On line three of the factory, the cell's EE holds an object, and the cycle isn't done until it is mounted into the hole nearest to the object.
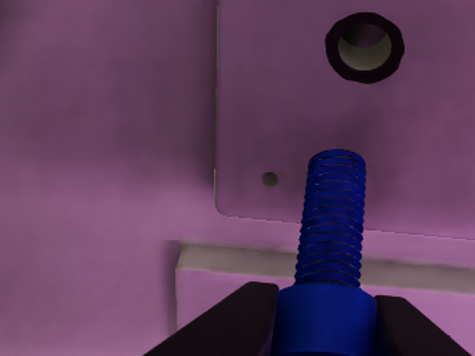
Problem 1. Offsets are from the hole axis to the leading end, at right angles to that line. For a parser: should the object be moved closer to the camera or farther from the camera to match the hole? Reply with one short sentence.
It should be moved closer to the camera.
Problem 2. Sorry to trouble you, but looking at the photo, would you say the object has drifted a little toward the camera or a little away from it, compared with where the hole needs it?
away
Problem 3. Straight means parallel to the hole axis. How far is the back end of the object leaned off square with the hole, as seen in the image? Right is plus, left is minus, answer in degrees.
-3°
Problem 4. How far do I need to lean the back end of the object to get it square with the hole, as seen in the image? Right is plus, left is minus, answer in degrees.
3°
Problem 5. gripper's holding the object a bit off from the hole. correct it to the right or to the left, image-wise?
to the right
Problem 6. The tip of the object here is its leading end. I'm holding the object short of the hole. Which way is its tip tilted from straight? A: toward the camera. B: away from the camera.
A
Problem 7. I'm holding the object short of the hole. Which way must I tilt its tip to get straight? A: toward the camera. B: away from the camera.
B
